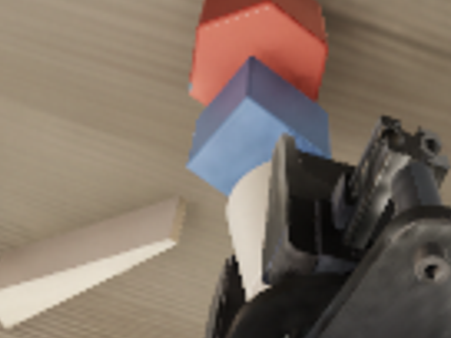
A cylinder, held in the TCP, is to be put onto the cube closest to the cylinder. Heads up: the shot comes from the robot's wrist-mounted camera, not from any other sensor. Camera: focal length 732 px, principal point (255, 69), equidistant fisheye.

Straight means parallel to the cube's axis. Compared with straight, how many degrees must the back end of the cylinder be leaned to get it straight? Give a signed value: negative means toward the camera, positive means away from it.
-5°
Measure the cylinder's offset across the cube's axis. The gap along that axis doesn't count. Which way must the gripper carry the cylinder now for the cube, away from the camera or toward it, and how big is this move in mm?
Away from the camera, 3.7 mm.
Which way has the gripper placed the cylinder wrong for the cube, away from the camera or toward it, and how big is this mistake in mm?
Toward the camera, 3.7 mm.
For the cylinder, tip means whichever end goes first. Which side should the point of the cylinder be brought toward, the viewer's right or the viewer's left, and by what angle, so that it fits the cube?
The viewer's right, 13°
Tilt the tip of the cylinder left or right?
Right
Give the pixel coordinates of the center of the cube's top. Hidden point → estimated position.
(259, 165)
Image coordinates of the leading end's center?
(287, 206)
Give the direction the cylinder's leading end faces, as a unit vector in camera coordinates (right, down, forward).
[-0.19, -0.48, 0.86]
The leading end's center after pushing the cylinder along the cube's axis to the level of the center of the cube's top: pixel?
(287, 154)
